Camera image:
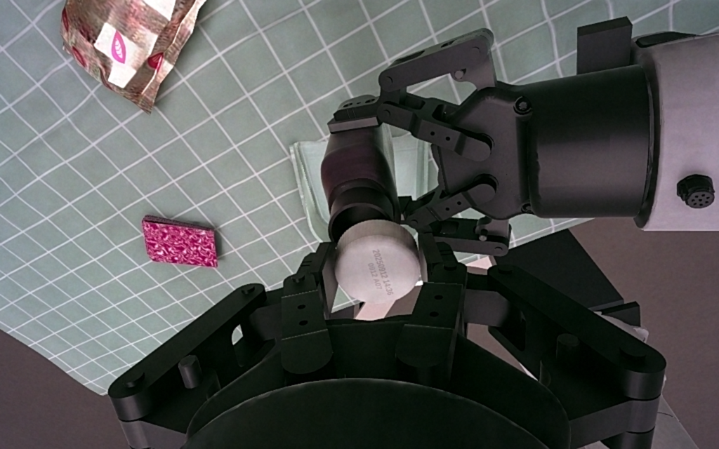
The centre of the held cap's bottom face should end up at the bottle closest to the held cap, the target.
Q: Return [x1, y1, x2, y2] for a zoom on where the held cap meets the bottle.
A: [290, 140, 480, 330]
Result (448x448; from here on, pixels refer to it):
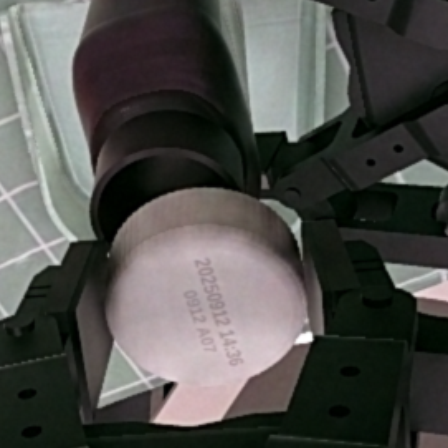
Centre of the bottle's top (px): [167, 215]
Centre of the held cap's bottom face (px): [204, 267]
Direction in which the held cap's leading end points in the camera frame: [0.02, -0.54, 0.84]
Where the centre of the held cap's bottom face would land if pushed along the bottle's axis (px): [204, 238]
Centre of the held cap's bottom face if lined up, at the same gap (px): [165, 244]
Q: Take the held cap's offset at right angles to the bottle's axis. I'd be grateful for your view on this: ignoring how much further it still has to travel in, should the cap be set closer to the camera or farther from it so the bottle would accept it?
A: closer
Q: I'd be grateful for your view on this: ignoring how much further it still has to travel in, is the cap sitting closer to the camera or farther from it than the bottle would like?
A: farther
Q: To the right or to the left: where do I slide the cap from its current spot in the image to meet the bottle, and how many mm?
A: To the left, 8 mm
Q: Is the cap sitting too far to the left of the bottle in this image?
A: No
